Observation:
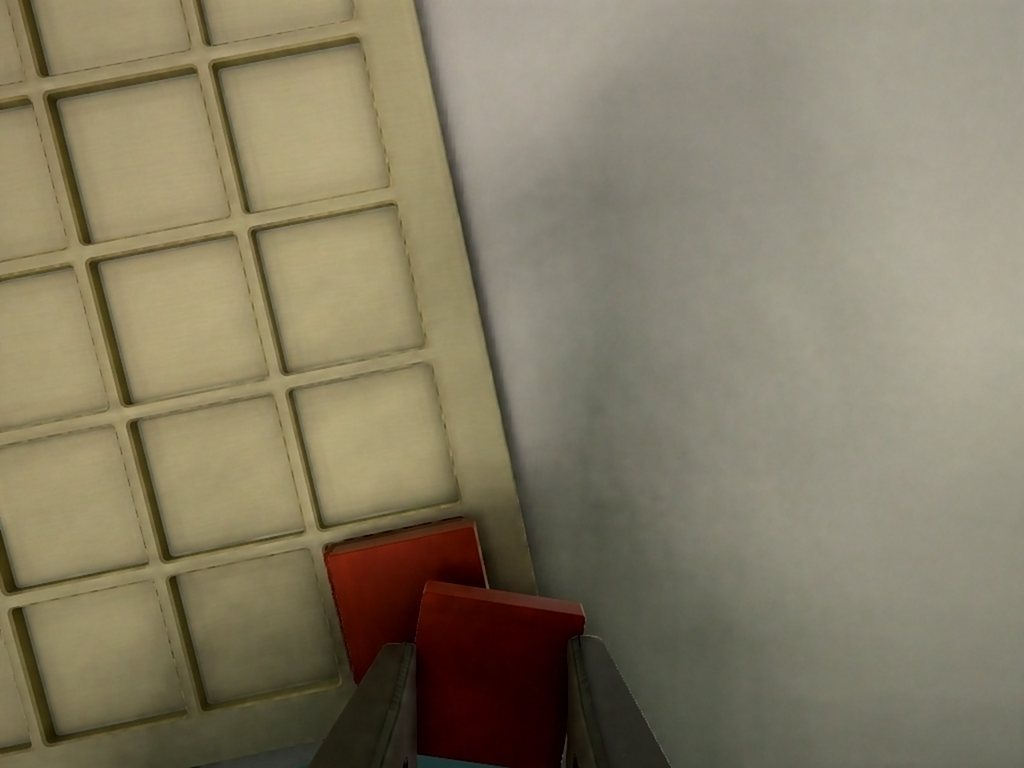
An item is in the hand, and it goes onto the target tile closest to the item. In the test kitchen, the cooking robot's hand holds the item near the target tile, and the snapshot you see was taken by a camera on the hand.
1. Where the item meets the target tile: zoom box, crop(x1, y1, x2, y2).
crop(210, 168, 810, 768)
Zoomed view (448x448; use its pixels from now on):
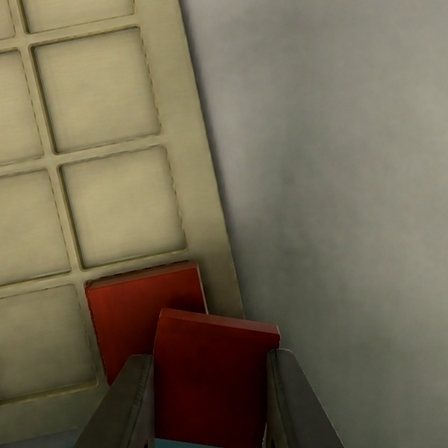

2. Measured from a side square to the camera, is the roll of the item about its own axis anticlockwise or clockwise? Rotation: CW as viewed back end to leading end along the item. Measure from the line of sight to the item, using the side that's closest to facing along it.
Clockwise
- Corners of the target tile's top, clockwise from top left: (86, 289), (197, 266), (219, 373), (110, 396)

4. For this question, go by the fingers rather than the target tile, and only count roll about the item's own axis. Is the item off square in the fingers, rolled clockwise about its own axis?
Yes
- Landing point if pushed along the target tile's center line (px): (210, 357)
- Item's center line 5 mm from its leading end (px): (210, 384)
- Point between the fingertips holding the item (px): (210, 370)
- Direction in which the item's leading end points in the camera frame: [-0.02, -0.04, 1.00]

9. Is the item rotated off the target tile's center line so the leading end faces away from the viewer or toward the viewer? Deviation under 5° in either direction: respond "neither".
neither

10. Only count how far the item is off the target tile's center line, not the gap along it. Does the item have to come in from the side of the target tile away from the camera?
Yes

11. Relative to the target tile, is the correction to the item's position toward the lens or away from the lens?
Toward the lens
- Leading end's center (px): (210, 372)
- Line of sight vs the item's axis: 27°
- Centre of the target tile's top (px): (153, 331)

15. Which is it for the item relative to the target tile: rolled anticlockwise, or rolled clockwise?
Clockwise

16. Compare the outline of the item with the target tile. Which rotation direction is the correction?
Counterclockwise
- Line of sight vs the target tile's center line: 25°
